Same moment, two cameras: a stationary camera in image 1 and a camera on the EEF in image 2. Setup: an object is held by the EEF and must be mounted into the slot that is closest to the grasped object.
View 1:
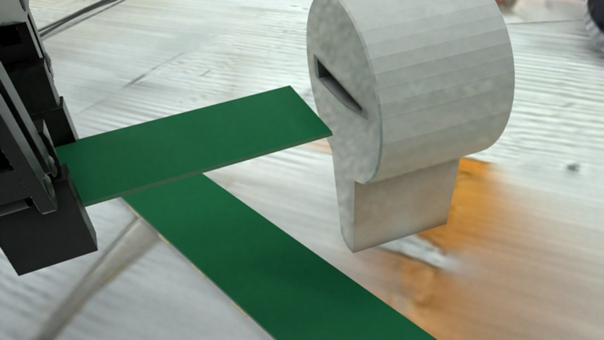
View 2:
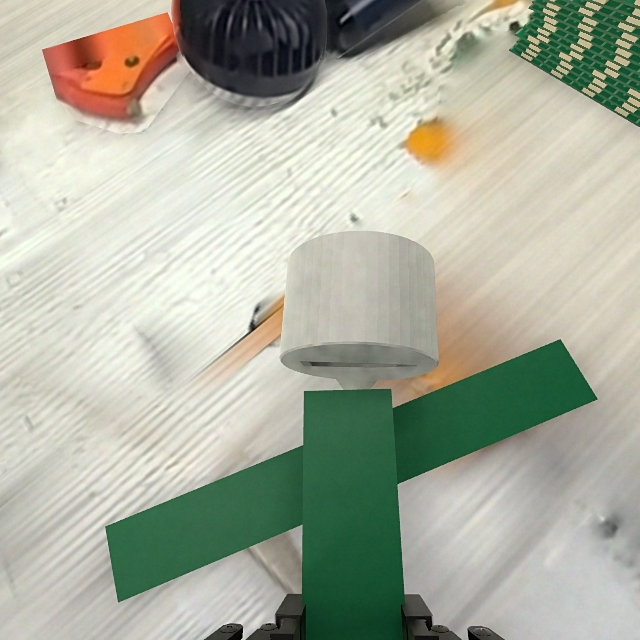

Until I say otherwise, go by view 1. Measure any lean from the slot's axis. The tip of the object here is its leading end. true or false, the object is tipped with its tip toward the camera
false

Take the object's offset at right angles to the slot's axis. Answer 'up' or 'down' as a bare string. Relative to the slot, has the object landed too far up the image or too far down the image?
down

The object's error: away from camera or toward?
Away from the camera.

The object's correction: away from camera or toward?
Toward the camera.
